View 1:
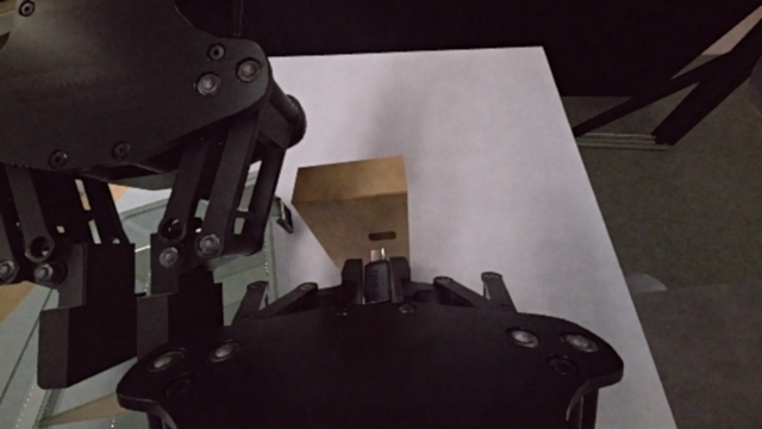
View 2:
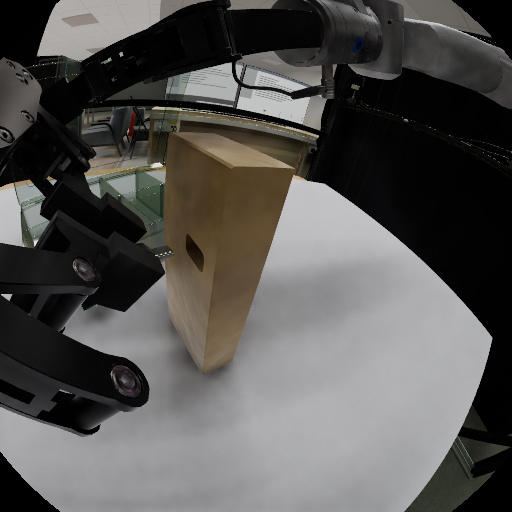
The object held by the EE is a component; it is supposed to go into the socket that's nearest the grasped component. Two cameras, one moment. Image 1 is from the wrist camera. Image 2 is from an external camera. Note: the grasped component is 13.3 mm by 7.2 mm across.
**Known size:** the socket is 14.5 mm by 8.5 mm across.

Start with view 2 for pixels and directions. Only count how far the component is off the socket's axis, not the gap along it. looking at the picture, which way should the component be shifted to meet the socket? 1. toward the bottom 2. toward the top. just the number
1

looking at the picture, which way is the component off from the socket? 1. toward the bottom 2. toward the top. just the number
2

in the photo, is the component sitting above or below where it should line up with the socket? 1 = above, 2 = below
1

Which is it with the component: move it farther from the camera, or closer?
Move it closer to the camera, 1.4 mm.

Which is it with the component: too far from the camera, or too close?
Too far from the camera, 1.4 mm.
